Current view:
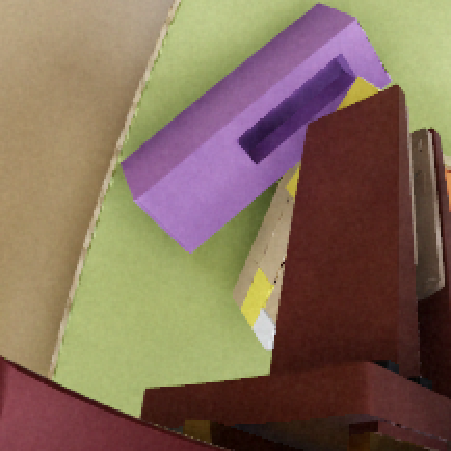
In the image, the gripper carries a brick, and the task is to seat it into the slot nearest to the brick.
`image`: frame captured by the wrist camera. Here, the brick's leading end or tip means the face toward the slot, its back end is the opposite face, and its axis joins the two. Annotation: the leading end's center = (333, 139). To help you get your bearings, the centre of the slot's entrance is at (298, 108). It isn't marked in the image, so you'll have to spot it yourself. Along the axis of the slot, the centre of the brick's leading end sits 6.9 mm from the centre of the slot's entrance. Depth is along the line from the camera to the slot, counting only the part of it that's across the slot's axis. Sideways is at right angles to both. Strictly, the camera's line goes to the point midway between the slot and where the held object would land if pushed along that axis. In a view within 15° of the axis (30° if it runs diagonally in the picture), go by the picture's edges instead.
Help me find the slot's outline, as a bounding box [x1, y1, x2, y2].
[235, 52, 358, 165]
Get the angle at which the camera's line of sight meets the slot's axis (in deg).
32
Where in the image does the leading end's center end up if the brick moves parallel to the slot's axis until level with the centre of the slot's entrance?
(320, 128)
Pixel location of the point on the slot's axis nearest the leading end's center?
(311, 118)
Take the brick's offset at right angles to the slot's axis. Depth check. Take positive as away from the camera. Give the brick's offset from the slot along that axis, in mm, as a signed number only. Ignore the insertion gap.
+8.6
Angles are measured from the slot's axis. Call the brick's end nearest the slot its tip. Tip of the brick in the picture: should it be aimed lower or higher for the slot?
lower
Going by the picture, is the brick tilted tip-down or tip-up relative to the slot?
tip-up
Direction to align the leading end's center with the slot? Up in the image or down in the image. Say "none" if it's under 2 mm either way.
none
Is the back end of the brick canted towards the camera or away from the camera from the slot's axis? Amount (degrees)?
0°
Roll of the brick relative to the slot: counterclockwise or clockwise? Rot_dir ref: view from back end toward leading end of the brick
Counterclockwise
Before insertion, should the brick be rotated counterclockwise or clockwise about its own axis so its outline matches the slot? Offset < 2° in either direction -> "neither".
Clockwise
